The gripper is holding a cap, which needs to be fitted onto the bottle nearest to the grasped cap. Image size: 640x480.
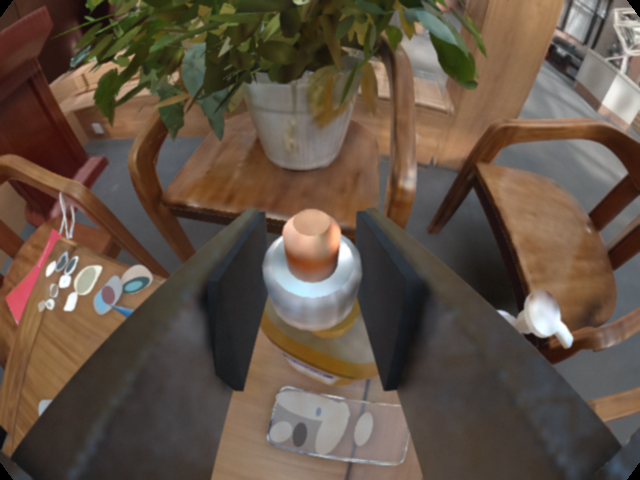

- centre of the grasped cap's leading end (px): (313, 290)
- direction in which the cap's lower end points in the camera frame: [-0.01, 0.63, 0.78]
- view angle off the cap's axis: 28 degrees
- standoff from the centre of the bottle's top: 14 mm
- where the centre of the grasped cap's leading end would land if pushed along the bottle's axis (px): (313, 303)
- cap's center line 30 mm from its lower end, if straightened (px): (311, 248)
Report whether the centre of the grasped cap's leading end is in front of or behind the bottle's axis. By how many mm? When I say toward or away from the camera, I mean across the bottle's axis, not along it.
in front, 1 mm
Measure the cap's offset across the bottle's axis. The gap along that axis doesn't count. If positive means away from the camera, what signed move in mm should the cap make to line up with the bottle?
+1 mm
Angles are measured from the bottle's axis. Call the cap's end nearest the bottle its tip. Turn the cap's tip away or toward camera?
away
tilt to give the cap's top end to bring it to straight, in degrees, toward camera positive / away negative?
+7°
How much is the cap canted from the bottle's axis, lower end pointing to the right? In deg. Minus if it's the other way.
1
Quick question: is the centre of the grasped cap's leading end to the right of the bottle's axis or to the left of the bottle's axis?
left
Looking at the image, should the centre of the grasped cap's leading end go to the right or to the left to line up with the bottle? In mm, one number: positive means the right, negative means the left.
7
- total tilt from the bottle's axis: 7 degrees
